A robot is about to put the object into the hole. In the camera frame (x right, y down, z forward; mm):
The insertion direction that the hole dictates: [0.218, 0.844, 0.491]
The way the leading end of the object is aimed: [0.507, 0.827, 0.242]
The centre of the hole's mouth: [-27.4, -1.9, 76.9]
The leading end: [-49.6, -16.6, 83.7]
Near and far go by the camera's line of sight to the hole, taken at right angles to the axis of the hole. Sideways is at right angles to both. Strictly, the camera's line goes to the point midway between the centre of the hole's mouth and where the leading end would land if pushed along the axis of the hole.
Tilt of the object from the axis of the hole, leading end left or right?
right

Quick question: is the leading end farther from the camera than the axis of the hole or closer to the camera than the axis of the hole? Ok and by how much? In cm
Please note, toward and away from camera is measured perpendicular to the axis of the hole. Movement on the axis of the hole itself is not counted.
farther, 2.14 cm

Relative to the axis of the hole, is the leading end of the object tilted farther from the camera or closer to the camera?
closer

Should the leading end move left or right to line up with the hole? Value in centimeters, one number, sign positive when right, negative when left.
0.99
